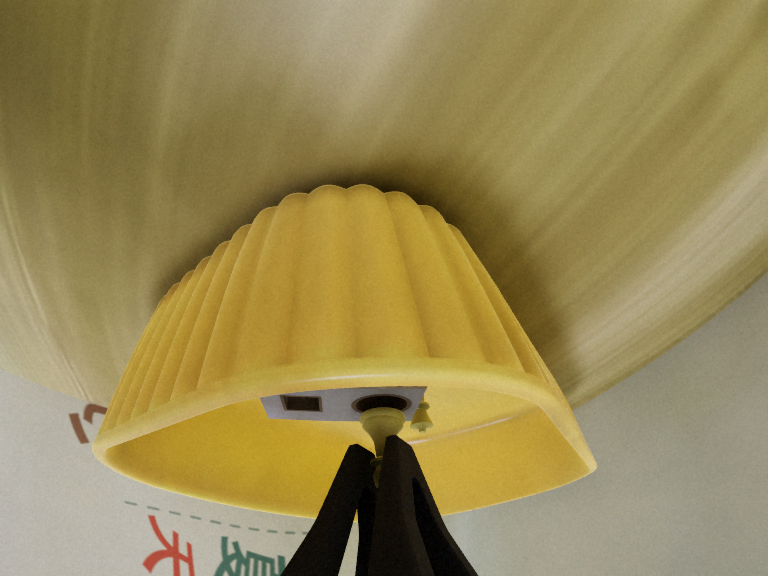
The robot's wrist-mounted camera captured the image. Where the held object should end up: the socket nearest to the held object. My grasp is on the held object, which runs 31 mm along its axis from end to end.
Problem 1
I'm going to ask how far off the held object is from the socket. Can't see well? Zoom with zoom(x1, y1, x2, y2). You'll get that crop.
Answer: zoom(330, 370, 430, 470)
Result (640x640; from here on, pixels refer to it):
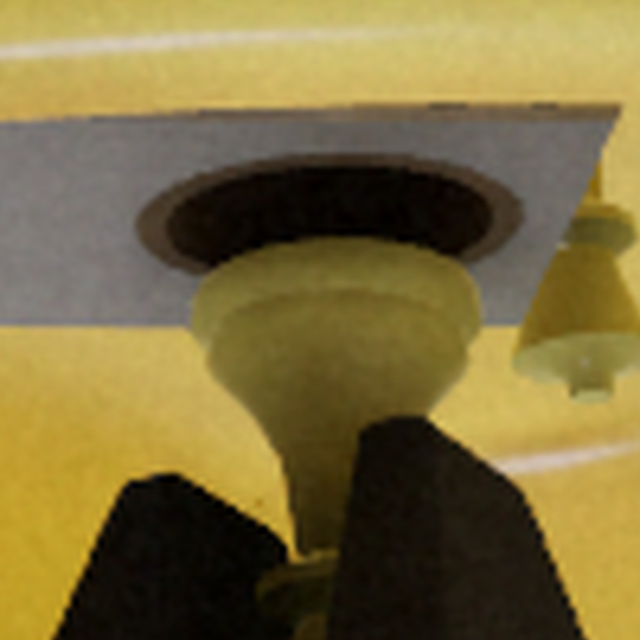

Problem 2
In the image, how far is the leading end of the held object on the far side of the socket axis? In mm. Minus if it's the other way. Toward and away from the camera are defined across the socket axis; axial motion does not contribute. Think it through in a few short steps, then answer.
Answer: Leading end at (335, 299), socket at (329, 226)
Gap along the axis ≈ 2.9 mm
Pushed straight in, it lands at (333, 254)
Its miss has a component of 27.6 px away from the camera
Scale that way ≈ 6.35 px/mm
Offset = 27.6 / 6.35 = 4.3 mm
=> 4.3

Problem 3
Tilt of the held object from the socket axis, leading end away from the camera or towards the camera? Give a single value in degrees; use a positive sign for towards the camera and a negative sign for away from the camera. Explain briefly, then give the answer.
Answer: Leading end at (335, 299)
10 mm back along its center line: (342, 454)
If it were straight, that would be at (343, 460)
The difference has a component of 5.1 px towards the camera
At about 5.03 px/mm, that's 5.1 / 5.03 = 1.0 mm
Its rear end leans asin(1.0 / 10) = 6° that way, so its leading end points away from the camera
=> -6

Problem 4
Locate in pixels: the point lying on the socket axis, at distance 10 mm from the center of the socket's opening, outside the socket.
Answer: (337, 389)

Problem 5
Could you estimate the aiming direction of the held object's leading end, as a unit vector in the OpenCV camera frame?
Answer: [-0.05, -0.70, 0.72]

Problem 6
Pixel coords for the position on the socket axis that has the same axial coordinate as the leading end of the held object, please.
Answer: (331, 272)
